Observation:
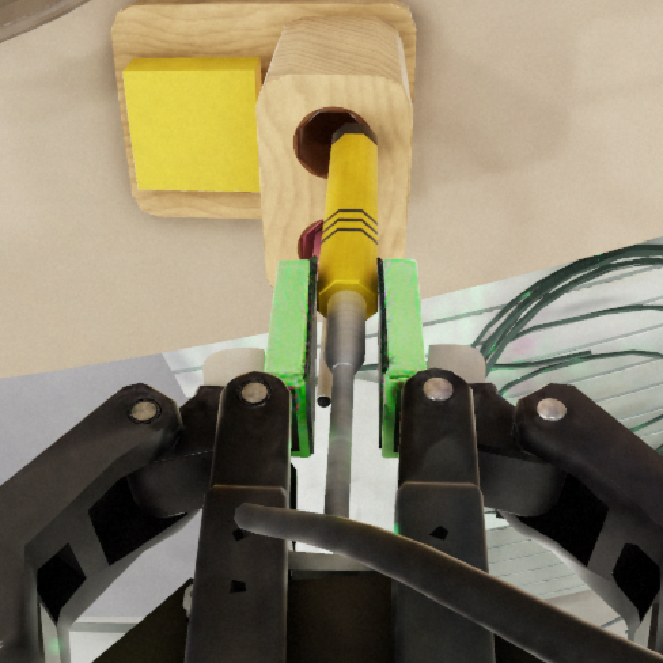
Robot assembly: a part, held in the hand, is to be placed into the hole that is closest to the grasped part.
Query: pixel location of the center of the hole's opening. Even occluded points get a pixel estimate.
(333,144)

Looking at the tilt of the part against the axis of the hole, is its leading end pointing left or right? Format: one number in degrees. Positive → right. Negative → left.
0

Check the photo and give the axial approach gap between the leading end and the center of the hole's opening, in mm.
2.1 mm

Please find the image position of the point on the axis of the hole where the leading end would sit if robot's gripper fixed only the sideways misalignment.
(333,147)

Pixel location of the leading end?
(355,141)

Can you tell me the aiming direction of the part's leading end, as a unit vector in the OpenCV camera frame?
[0.04, -0.47, 0.88]

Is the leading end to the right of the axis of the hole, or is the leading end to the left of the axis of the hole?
Right

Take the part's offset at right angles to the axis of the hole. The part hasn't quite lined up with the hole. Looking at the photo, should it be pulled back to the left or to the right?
It should be pulled back to the left.

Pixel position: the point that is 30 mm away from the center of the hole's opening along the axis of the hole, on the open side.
(329,193)

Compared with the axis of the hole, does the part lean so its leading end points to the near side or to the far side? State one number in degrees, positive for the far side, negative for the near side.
-2

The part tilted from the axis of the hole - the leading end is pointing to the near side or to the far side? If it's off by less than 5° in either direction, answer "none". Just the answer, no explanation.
none

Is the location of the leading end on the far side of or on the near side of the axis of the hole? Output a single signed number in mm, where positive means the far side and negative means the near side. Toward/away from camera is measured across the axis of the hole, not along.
-2.4

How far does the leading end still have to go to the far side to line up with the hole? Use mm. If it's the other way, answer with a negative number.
2.4

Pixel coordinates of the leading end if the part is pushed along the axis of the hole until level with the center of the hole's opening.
(355,138)
